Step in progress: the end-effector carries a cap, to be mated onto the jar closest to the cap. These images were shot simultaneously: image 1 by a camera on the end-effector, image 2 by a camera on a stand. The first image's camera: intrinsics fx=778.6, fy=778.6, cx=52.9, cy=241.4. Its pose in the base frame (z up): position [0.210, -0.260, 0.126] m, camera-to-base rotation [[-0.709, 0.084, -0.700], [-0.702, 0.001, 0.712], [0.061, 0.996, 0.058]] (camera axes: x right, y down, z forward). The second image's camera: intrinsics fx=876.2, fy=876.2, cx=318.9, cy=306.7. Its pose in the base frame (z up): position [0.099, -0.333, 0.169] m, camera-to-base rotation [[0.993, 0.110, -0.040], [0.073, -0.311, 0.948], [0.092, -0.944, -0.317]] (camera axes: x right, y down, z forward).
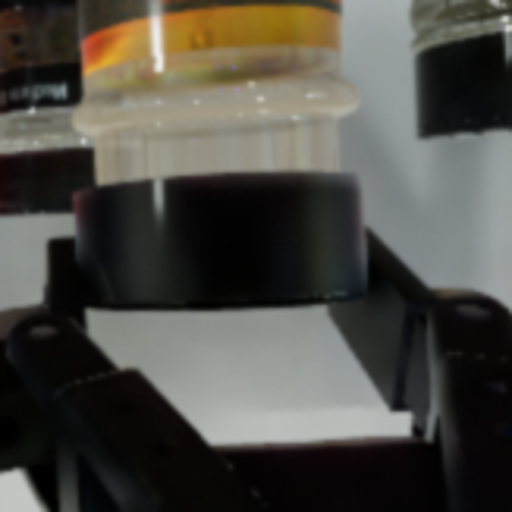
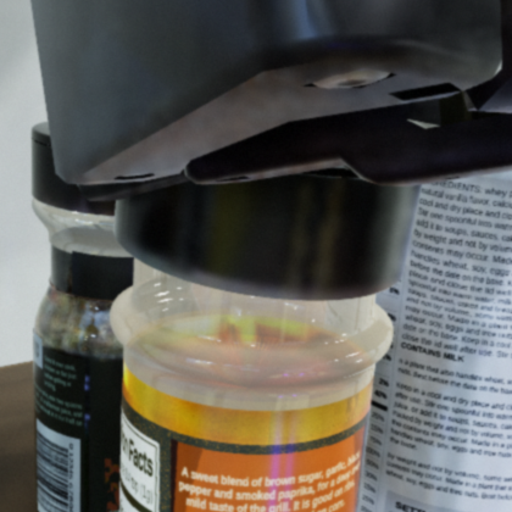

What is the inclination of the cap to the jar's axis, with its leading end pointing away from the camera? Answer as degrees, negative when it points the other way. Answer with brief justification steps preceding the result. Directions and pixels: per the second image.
If it were straight, the cap would be seen about 75° from end-on
It's seen about 72° from end-on
Its rear end leans 75 - 72 = 3° nearer to the camera, so its leading end points further from the camera
So: +3
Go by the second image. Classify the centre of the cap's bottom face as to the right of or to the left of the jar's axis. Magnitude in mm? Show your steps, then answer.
Leading end at [261, 245], jar at [254, 301]
Gap along the axis ≈ 11.4 mm
Pushed straight on, it lands at [257, 301]
Its miss has a component of 2.4 px to the right
Scale that way ≈ 5.17 px/mm
Offset = 2.4 / 5.17 = 0.5 mm
So: 0.5 mm right
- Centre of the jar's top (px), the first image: [211, 130]
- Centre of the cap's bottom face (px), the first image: [212, 188]
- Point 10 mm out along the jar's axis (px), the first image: [214, 181]
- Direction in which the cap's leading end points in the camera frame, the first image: [-0.04, -1.00, 0.03]
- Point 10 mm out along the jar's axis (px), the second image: [258, 251]
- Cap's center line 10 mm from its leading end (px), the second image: [268, 194]
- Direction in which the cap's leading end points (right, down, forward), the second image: [-0.16, 0.92, 0.36]
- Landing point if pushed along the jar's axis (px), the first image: [209, 130]
